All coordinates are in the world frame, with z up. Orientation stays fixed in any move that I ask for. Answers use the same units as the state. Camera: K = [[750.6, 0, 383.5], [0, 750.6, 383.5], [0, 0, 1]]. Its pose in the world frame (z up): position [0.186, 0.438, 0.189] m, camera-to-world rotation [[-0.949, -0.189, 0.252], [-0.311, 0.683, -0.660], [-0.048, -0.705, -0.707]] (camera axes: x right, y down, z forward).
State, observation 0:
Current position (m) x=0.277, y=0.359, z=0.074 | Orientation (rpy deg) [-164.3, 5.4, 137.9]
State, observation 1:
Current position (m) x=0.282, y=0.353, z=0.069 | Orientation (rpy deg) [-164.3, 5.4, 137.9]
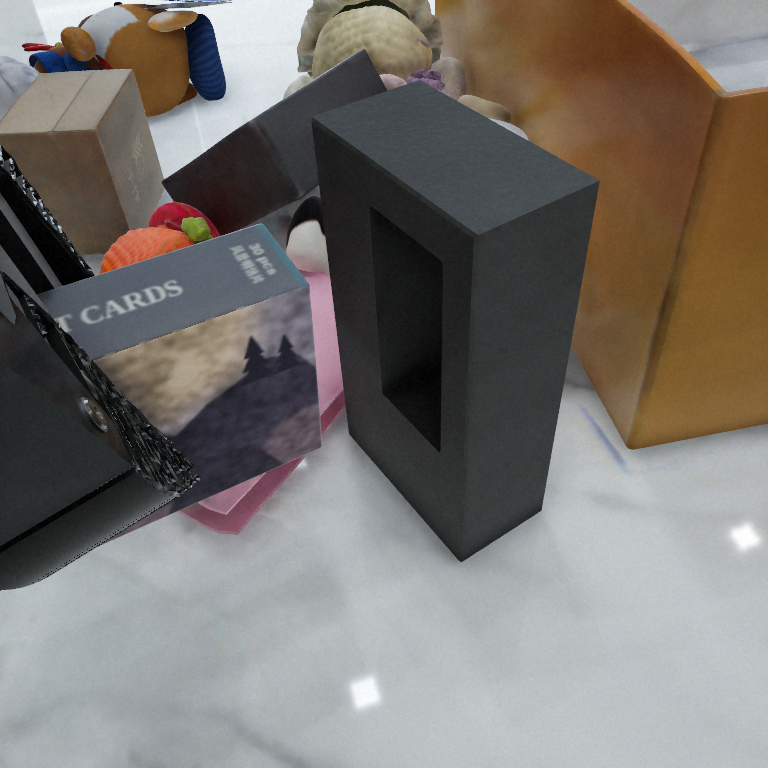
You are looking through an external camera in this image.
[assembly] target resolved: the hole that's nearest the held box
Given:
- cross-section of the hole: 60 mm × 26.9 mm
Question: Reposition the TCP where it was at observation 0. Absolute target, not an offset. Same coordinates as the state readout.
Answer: x=0.277, y=0.359, z=0.074
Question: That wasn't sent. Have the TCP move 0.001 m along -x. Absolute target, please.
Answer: x=0.281, y=0.353, z=0.069
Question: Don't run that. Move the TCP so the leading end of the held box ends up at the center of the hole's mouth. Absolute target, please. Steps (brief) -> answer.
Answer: Now at x=0.282, y=0.353, z=0.069
Move by x=-0.024, y=-0.010, z=-0.001
x: 0.282 - 0.024 = 0.258
y: 0.353 - 0.010 = 0.343
z: 0.069 - 0.001 = 0.068
Answer: x=0.258, y=0.343, z=0.068
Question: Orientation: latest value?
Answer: [-164.3, 5.4, 137.9]
